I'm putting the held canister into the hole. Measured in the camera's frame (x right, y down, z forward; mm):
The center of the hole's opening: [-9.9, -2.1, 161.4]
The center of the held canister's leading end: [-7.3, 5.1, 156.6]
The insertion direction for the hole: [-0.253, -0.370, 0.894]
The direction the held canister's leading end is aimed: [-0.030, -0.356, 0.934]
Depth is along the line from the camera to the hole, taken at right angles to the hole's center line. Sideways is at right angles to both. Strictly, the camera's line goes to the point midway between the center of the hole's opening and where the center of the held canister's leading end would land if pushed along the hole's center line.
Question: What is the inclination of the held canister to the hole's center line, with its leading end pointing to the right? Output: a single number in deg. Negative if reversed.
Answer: 11
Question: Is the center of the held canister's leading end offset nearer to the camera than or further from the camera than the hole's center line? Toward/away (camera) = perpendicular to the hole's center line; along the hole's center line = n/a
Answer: Further
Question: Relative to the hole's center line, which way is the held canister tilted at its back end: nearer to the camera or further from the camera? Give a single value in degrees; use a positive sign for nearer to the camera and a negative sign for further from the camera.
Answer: 7
